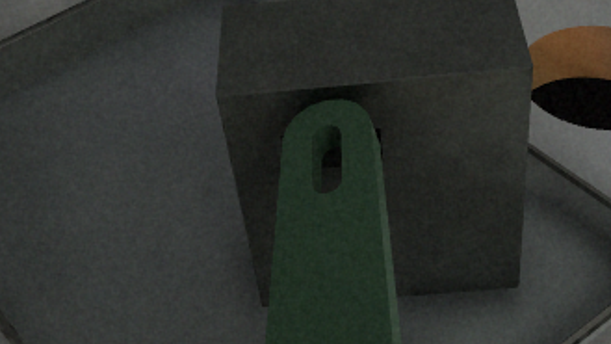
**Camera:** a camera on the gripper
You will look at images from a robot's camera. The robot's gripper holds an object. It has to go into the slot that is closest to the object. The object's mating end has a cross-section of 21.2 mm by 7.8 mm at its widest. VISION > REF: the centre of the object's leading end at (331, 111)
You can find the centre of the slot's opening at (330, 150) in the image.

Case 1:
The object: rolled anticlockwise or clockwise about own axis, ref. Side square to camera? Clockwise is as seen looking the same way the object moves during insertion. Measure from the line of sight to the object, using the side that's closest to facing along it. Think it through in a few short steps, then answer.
Across its leading end, its midline runs from (309, 115) to (352, 107)
Square to the camera, that would run from (308, 111) to (353, 111)
So it's rolled about 16° anticlockwise
So: Anticlockwise
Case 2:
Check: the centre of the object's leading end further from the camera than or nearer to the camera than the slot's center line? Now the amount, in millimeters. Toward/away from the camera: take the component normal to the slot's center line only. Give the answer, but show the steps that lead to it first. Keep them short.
Leading end at (331, 111), slot at (330, 150)
Gap along the axis ≈ 2.3 mm
Pushed straight in, it lands at (330, 105)
Its miss has a component of 45.1 px nearer to the camera
Scale that way ≈ 3.08 px/mm
Offset = 45.1 / 3.08 = 14.6 mm
So: Nearer, 14.6 mm
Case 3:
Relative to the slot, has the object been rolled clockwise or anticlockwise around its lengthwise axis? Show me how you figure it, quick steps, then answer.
Across its leading end, its midline runs from (309, 115) to (352, 107)
Matched to the slot, that would run from (308, 112) to (353, 109)
So it's rolled about 11° anticlockwise
So: Anticlockwise
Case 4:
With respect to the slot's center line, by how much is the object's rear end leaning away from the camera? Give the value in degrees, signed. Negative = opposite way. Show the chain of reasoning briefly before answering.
Leading end at (331, 111)
50 mm back along its center line: (331, 288)
If it were straight, that would be at (338, 274)
The difference has a component of 13.9 px further from the camera
At about 3.16 px/mm, that's 13.9 / 3.16 = 4.4 mm
Its rear end leans asin(4.4 / 50) = 5° that way, so its leading end points nearer to the camera
So: 5
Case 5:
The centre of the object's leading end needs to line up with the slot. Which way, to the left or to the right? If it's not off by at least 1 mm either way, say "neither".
neither
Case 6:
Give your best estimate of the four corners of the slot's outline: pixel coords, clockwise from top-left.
(275, 136), (380, 127), (383, 163), (281, 172)
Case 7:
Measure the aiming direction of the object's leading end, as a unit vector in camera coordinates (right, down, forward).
[0.00, -0.76, 0.65]
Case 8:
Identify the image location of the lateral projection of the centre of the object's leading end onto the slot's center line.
(330, 156)
